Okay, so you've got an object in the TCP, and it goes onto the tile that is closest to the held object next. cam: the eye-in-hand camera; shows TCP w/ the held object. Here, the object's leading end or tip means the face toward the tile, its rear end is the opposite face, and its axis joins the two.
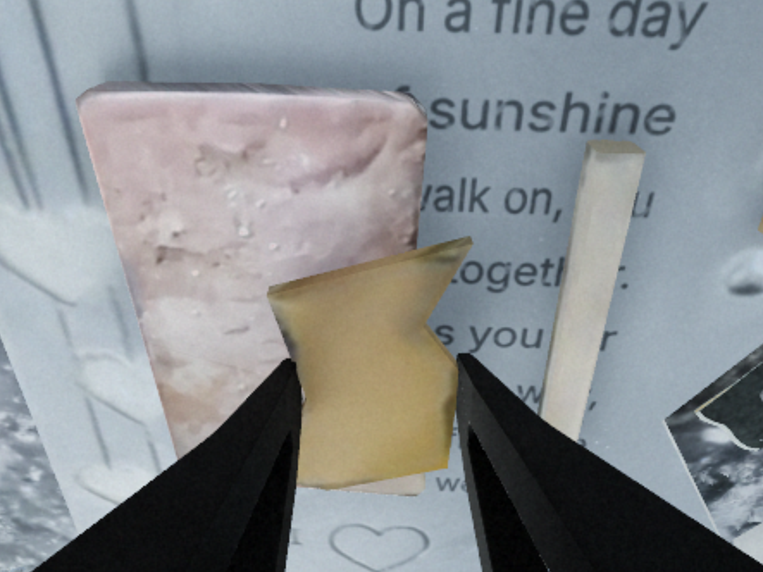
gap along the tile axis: 5.6 mm
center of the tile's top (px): (282, 335)
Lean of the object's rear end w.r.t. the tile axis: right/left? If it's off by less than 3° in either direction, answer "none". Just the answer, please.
right
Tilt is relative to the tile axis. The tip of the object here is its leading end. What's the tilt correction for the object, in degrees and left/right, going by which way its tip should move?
4° right
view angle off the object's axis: 45°
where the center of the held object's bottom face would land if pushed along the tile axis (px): (364, 356)
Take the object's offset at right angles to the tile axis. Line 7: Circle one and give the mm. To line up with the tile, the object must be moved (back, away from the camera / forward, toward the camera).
Forward, toward the camera, 1.3 mm
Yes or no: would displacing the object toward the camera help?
Yes
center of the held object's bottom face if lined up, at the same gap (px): (276, 352)
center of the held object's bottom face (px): (363, 373)
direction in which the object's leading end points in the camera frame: [-0.04, -0.44, 0.90]
